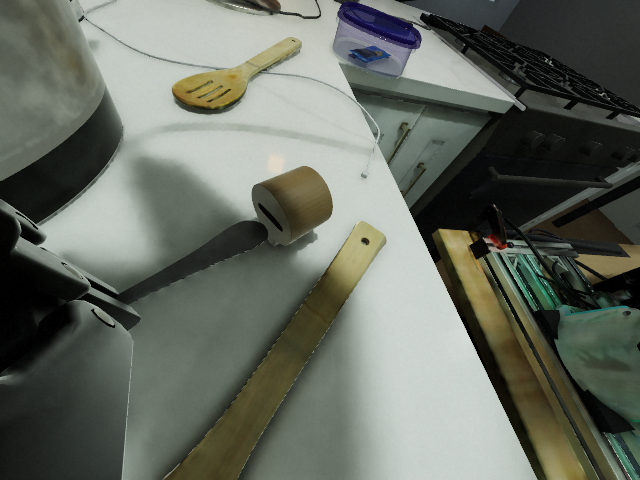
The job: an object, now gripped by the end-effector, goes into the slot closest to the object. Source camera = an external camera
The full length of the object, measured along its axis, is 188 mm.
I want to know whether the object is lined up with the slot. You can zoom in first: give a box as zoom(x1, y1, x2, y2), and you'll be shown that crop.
zoom(110, 140, 300, 330)
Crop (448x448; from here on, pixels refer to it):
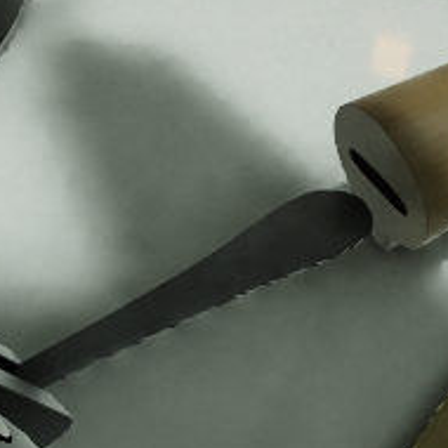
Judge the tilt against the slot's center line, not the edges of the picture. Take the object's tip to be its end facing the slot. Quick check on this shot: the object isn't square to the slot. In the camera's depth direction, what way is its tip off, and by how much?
Away from the camera, 19°
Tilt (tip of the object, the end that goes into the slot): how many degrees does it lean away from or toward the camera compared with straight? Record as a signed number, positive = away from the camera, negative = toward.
19°
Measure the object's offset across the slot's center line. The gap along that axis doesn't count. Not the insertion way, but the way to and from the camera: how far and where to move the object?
6 mm closer to the camera
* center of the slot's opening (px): [377, 180]
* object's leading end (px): [361, 201]
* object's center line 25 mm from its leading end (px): [291, 239]
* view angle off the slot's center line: 68 degrees
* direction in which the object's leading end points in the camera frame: [0.50, -0.44, 0.75]
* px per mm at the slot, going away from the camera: 1.3
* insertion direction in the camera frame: [0.72, -0.48, 0.51]
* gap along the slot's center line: 5 mm
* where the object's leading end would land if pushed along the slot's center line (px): [375, 193]
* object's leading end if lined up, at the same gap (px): [362, 188]
